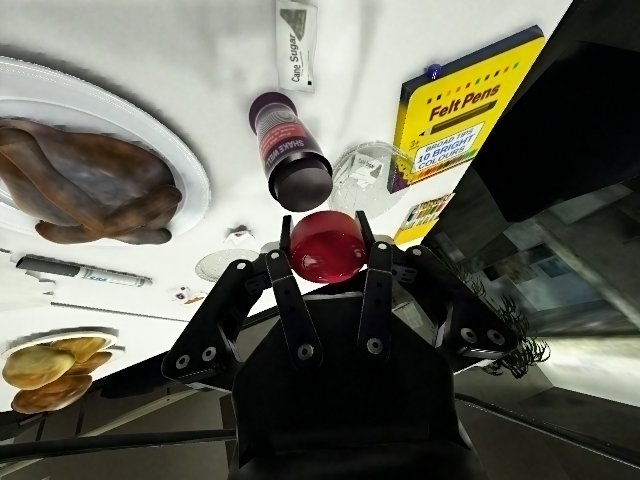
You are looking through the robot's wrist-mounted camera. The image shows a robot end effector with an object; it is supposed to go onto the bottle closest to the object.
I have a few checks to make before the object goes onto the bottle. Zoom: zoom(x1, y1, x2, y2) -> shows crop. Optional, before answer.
zoom(220, 140, 390, 310)
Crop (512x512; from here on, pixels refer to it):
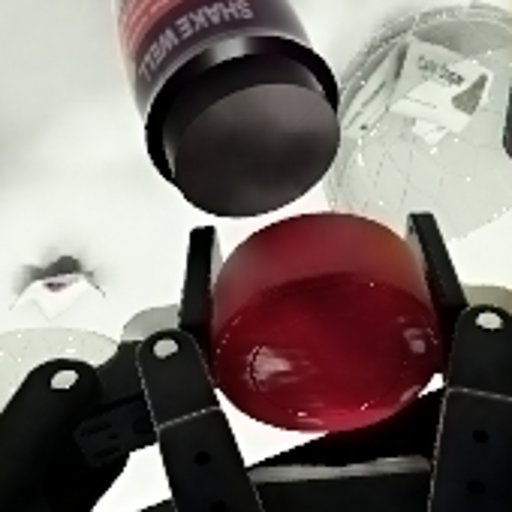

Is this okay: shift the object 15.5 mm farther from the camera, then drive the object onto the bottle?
No. That move goes the wrong way. Swing the object's back end 10.9° right and 19.9° farther from the camera, pivoting on its leading end. Move the object 15.5 mm closer to the camera. Then push it straight on.

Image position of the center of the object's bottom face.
(319, 298)

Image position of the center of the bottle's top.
(259, 158)

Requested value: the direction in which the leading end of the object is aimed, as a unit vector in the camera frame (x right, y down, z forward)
[-0.06, -0.67, 0.74]

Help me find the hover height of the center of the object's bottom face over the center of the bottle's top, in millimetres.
33.6

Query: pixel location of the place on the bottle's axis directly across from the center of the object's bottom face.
(306, 265)

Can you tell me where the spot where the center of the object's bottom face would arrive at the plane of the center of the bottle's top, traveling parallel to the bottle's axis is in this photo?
(274, 197)

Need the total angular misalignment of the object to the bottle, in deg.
22.6
